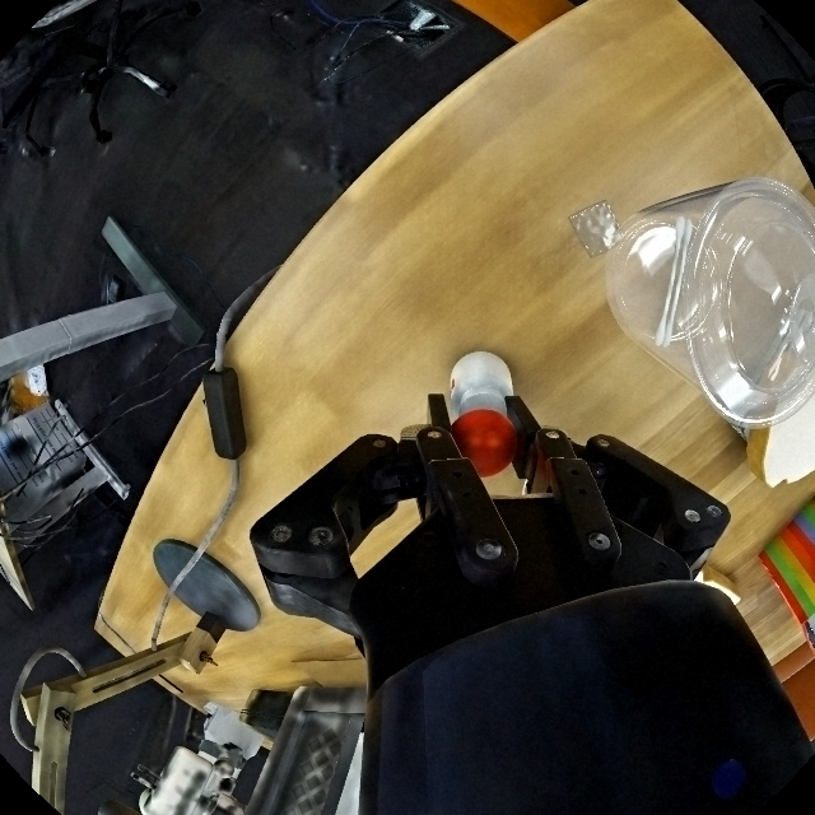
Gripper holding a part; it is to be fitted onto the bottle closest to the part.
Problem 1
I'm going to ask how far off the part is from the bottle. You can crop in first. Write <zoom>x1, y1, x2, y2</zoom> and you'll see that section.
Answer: <zoom>400, 360, 550, 510</zoom>
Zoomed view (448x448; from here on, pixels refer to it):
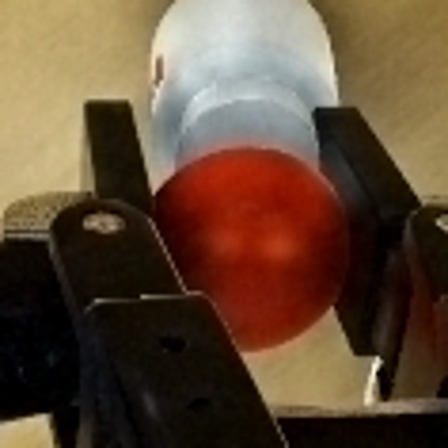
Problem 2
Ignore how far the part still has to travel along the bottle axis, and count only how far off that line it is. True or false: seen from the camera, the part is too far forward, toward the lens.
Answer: False
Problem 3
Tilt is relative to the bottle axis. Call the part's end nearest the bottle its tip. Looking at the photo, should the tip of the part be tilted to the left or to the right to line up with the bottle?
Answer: To the right.
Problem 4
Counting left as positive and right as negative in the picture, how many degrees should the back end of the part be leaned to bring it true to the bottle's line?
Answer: 9.1°
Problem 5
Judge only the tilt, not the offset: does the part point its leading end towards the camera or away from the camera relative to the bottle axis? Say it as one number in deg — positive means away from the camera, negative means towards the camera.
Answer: -3.1
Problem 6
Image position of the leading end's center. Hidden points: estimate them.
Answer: (240, 241)
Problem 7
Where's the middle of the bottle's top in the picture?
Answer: (248, 169)
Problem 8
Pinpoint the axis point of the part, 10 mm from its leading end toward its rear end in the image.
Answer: (253, 280)
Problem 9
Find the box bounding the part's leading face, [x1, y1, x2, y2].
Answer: [134, 144, 343, 330]
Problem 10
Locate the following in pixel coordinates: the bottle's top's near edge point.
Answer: (244, 98)
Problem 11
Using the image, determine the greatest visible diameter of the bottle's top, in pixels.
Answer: 148 px
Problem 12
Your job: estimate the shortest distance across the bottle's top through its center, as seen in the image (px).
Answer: 135 px
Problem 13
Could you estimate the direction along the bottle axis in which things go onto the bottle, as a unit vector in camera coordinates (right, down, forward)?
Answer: [0.16, -0.38, 0.91]
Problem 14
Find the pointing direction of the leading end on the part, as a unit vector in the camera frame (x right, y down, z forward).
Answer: [0.00, -0.42, 0.91]
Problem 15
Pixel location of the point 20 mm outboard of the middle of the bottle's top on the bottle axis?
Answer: (251, 231)
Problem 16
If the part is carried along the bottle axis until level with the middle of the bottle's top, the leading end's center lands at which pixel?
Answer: (239, 199)
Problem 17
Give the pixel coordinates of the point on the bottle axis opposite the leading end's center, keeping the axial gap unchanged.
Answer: (250, 209)
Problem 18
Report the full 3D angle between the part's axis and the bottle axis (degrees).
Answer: 9.6°
